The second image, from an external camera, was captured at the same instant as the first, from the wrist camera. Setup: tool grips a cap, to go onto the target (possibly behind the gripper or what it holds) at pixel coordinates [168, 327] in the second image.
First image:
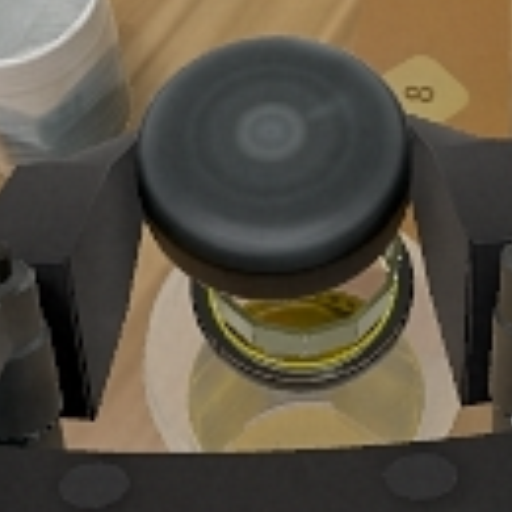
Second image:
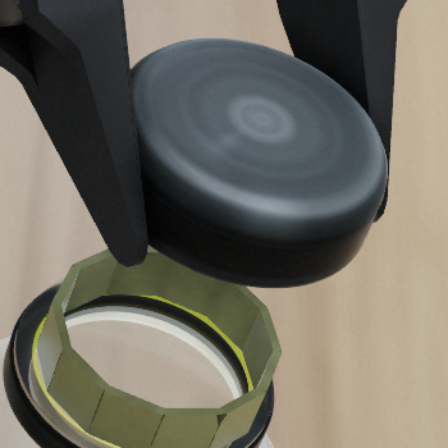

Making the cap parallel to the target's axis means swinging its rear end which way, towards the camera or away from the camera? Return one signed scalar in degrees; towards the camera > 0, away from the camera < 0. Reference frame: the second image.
0.4
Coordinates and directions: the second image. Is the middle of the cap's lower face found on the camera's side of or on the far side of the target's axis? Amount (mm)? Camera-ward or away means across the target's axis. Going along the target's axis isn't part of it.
far side, 4.4 mm
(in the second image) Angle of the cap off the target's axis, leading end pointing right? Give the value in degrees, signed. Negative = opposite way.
-0.7
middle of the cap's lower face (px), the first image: [275, 181]
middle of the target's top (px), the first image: [302, 245]
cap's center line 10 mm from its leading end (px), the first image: [272, 144]
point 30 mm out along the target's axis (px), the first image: [299, 153]
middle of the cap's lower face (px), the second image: [232, 187]
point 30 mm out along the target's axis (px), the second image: [226, 184]
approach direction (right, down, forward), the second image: [-0.36, 0.72, 0.59]
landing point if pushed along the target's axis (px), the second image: [182, 311]
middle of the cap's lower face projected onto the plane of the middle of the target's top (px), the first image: [281, 258]
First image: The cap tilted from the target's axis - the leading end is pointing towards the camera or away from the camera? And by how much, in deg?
towards, 0.2°
